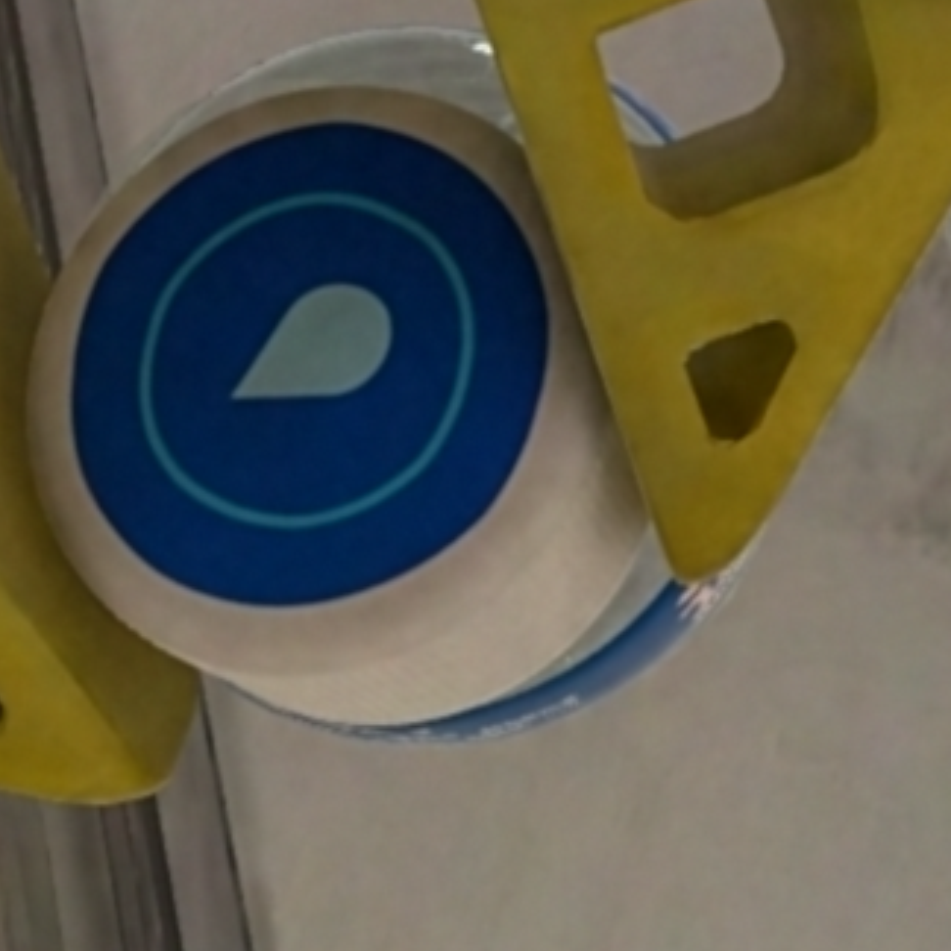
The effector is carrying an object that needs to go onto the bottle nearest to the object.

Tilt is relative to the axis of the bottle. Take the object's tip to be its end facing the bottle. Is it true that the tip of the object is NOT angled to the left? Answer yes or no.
yes
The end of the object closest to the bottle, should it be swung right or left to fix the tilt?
It should be swung left.
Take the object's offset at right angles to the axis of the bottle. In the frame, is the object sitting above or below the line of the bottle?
Below
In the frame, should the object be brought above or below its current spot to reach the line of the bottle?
Above
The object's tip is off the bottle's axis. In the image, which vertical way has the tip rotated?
Down
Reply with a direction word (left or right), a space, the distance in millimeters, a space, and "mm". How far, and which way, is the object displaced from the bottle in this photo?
right 9.3 mm
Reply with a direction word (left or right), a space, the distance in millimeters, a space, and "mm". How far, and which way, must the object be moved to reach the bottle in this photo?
left 9.3 mm
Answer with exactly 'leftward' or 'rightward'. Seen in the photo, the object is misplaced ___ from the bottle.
rightward
